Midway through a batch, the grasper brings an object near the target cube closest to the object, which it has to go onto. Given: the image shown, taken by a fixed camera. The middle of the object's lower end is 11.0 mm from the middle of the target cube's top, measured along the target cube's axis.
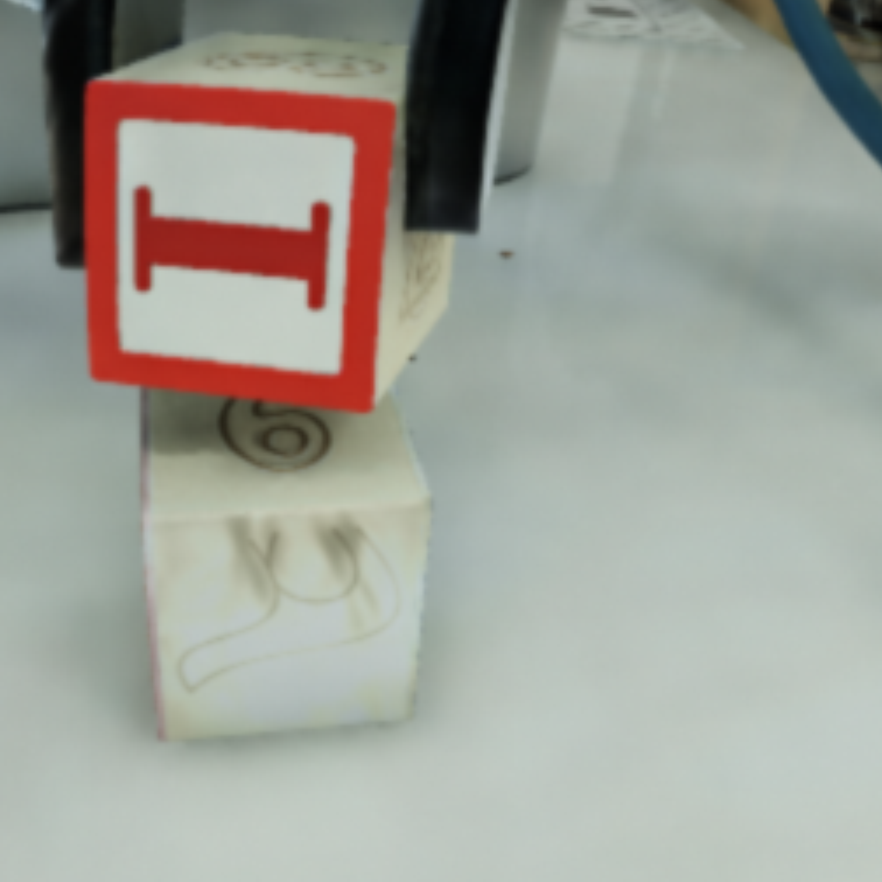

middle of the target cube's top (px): (275, 429)
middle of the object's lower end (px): (280, 339)
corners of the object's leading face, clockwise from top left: (89, 381), (209, 279), (449, 308), (371, 418)
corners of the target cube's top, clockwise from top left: (140, 366), (390, 358), (434, 502), (138, 518)
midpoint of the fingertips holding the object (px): (288, 226)
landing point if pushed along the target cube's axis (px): (276, 429)
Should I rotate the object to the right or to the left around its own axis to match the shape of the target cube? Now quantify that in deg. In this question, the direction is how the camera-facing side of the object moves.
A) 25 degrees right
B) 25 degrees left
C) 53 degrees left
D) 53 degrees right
A
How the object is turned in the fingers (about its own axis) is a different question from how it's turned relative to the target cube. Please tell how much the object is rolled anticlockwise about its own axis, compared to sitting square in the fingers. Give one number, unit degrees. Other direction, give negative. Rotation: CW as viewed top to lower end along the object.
-9
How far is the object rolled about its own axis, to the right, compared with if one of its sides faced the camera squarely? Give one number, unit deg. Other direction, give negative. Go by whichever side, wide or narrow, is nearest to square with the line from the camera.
-20
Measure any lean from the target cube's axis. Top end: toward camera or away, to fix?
toward
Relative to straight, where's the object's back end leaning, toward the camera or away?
It's leaning away from the camera.
